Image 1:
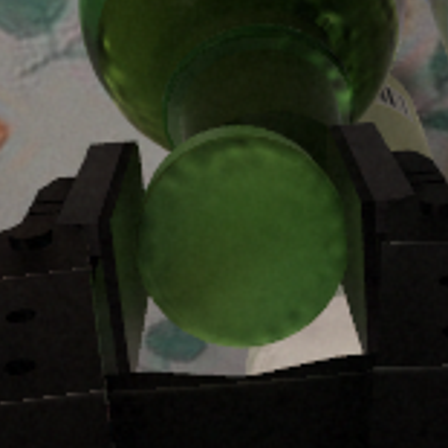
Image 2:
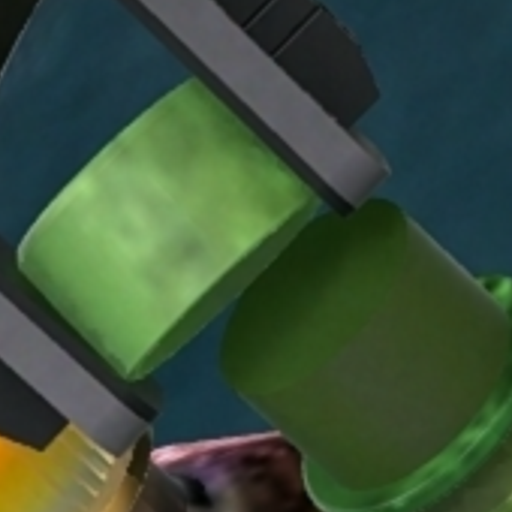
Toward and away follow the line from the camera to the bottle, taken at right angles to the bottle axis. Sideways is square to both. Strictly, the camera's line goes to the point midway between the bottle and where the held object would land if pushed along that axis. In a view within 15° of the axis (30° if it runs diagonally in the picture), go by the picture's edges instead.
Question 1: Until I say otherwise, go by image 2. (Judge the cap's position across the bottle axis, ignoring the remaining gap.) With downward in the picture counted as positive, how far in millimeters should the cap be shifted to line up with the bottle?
-5 mm
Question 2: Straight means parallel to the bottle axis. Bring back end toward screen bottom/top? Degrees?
Toward screen bottom, 3°
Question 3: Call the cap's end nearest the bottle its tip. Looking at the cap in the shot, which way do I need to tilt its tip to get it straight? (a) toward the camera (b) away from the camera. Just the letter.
b
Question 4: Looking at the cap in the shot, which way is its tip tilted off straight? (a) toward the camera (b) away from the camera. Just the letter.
a
